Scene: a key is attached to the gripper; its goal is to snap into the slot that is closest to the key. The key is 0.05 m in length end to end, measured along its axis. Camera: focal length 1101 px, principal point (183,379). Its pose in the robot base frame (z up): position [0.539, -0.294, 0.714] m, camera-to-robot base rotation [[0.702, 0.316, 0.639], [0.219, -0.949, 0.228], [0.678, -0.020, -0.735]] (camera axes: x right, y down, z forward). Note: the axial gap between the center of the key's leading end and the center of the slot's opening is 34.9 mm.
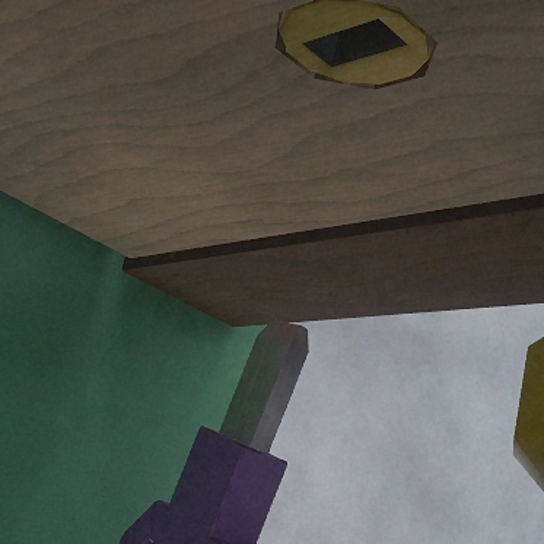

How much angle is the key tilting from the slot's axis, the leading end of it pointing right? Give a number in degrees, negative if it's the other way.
9

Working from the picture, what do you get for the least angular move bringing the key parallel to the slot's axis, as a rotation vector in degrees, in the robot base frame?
[-14, 0, -2]

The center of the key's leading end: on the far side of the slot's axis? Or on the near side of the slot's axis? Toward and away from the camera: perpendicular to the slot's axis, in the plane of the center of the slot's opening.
Far side

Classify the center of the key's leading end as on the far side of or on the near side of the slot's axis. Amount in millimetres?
4.8 mm to the far side

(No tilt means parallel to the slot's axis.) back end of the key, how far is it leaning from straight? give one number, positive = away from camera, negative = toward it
+11°

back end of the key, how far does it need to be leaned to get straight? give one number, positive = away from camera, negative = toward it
-11°

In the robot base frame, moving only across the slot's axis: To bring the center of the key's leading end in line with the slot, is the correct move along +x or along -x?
-x

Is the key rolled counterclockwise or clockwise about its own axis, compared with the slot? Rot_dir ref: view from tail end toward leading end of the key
Counterclockwise

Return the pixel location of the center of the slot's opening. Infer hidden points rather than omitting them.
(353,44)

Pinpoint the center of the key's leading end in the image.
(289,323)

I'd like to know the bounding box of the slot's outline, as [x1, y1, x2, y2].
[310, 23, 401, 63]

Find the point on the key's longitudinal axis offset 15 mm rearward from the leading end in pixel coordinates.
(243,441)

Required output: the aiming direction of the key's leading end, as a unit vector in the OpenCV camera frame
[0.37, -0.93, 0.01]

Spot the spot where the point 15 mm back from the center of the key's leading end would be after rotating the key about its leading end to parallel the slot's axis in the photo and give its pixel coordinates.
(262,445)

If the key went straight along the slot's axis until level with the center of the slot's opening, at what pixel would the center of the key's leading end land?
(347,63)

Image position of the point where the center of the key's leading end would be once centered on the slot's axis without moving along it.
(293,312)
